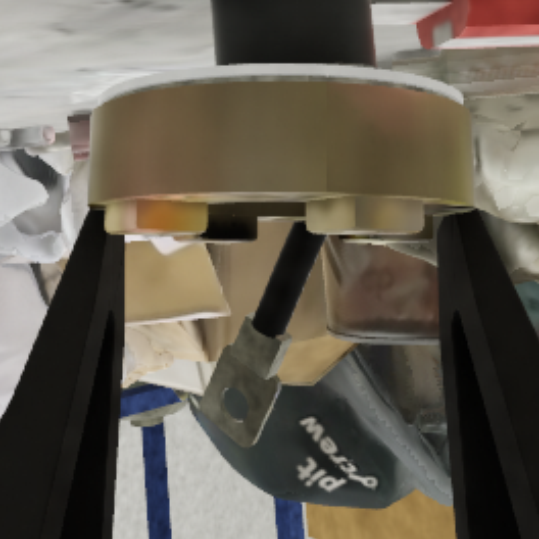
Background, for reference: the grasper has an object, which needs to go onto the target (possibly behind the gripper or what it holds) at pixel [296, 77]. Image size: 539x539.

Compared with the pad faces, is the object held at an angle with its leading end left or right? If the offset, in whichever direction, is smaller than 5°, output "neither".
neither
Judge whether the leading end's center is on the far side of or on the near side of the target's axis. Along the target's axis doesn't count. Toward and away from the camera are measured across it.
near side
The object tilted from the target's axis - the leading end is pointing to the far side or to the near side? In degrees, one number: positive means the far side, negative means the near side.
4.8
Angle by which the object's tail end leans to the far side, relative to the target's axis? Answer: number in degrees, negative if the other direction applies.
-4.8
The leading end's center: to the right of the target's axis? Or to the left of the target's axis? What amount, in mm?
left, 3.1 mm
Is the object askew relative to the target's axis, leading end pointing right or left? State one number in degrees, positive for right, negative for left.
4.6
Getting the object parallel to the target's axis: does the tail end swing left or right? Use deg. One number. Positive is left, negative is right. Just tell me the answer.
-4.6
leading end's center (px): (278, 106)
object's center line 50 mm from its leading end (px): (279, 471)
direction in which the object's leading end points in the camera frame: [0.01, -0.98, 0.19]
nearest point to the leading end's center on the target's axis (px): (299, 114)
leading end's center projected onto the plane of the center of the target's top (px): (275, 66)
